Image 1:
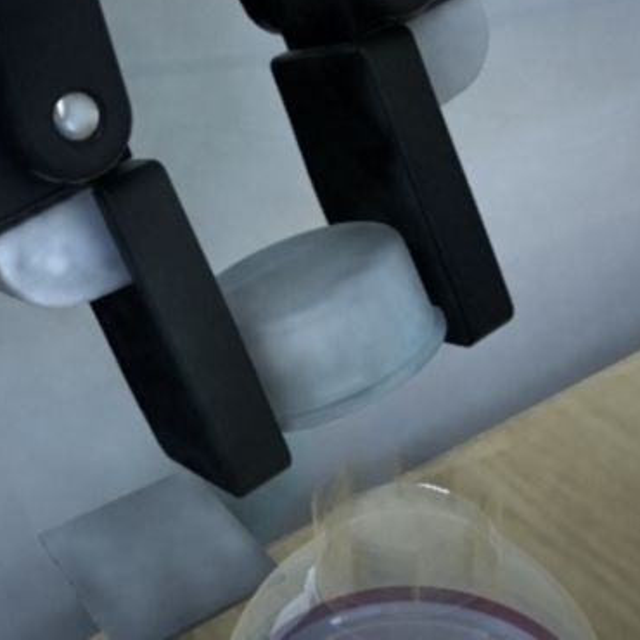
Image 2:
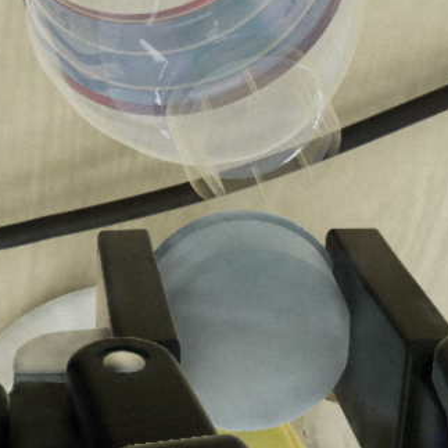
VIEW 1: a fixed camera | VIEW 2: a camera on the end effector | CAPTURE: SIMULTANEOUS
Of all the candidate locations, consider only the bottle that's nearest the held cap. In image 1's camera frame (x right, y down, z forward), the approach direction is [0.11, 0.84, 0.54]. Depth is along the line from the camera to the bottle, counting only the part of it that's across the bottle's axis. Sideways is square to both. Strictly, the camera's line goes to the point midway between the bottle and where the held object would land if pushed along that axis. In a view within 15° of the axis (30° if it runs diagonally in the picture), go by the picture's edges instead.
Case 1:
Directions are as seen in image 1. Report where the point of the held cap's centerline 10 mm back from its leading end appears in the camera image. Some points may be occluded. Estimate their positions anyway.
(295, 290)
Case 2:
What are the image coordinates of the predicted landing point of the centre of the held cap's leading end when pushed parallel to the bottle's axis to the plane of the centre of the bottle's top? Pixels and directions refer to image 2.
(187, 168)
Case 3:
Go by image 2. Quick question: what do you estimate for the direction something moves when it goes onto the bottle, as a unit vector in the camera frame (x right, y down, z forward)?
[-0.14, -0.66, 0.74]
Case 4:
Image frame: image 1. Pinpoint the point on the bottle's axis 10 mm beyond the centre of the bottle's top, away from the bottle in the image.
(403, 443)
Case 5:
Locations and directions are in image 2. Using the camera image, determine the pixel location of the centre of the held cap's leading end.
(236, 305)
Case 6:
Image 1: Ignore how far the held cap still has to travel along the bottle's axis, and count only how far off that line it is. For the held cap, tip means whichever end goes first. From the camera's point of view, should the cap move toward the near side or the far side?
Toward the far side.
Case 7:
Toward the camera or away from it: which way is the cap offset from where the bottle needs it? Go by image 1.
Toward
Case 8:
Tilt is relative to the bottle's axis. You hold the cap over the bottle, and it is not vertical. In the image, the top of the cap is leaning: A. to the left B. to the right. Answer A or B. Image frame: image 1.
A
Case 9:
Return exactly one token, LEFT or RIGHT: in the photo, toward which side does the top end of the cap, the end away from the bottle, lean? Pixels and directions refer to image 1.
LEFT
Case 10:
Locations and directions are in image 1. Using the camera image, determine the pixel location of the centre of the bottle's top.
(405, 499)
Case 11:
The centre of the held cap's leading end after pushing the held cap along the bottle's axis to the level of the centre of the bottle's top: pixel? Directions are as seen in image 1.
(341, 549)
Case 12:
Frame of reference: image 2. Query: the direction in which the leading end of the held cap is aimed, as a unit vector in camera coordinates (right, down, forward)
[-0.02, -0.37, 0.93]
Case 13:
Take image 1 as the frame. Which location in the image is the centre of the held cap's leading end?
(326, 365)
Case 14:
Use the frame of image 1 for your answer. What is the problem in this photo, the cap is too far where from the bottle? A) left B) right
A
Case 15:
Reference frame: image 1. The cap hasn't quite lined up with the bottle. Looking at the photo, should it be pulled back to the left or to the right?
It should be pulled back to the right.
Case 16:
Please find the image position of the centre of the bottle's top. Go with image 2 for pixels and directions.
(264, 153)
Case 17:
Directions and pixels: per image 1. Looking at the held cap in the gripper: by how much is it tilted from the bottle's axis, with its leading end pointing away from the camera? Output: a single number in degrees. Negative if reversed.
-13
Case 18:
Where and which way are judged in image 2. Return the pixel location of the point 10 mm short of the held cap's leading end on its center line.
(249, 339)
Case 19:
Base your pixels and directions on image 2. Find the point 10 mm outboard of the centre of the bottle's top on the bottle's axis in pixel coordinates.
(282, 194)
